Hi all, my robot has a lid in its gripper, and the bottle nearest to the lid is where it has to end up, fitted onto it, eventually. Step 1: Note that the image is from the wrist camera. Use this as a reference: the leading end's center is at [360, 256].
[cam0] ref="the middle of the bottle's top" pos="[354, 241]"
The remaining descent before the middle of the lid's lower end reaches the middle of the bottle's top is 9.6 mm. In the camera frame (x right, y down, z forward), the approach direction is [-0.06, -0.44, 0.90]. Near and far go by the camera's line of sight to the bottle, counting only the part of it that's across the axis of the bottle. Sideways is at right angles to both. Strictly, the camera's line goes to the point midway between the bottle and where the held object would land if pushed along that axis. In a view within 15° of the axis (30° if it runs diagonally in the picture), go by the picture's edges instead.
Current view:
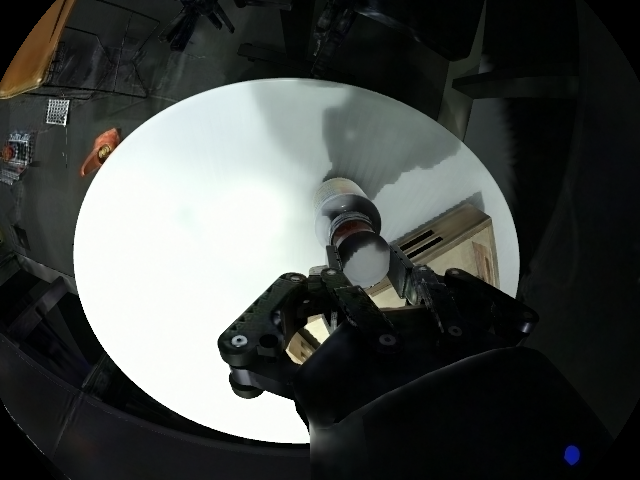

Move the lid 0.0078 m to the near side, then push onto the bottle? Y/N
No. Tilt the lid's back end 7° left and 16° to the far side, pivoting on its leading end. Then make that move, and push it straight on.
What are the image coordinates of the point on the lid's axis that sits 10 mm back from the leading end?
[363, 259]
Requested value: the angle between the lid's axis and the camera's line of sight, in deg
18
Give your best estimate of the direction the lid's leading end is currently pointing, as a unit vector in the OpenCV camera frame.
[-0.05, -0.15, 0.99]
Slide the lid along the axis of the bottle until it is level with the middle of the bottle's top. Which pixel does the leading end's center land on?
[357, 250]
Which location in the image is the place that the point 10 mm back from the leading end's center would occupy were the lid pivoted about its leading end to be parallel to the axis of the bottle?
[363, 264]
